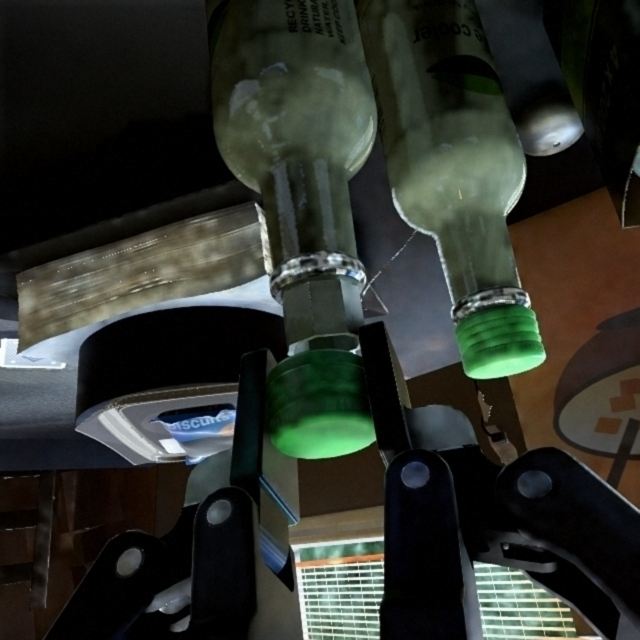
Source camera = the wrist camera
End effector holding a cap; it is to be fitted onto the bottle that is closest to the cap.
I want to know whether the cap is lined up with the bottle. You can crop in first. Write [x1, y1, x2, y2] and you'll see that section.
[260, 320, 440, 500]
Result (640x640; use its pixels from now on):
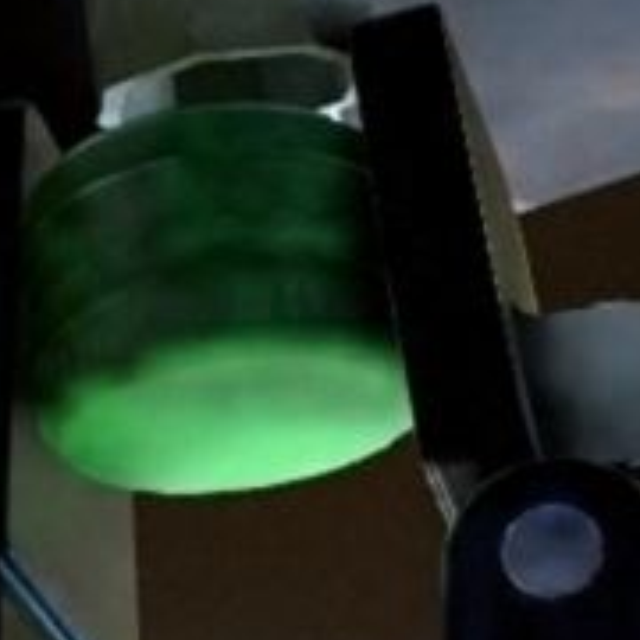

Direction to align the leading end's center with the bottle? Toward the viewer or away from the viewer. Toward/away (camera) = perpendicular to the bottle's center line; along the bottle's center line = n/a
away

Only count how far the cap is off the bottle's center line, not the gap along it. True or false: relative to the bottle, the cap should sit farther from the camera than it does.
True

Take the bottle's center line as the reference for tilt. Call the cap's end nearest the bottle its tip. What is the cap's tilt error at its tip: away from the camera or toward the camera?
The tip is off by 12.3° away from the camera.

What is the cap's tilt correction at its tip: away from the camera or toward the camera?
The tip needs 12.3° toward the camera.

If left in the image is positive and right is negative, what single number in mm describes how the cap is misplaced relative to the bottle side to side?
+2.9 mm

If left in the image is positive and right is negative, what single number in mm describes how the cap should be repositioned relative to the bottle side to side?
-2.9 mm

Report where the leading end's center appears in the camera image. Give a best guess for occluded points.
(208, 187)

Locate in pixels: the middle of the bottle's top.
(238, 95)

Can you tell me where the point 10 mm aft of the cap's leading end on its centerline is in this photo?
(226, 323)

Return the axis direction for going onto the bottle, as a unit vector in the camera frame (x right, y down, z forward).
[-0.13, -0.93, 0.35]

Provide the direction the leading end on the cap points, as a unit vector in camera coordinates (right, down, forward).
[-0.12, -0.83, 0.54]

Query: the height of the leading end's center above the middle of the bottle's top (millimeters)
7.1

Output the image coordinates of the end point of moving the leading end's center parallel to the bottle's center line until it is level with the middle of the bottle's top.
(195, 87)
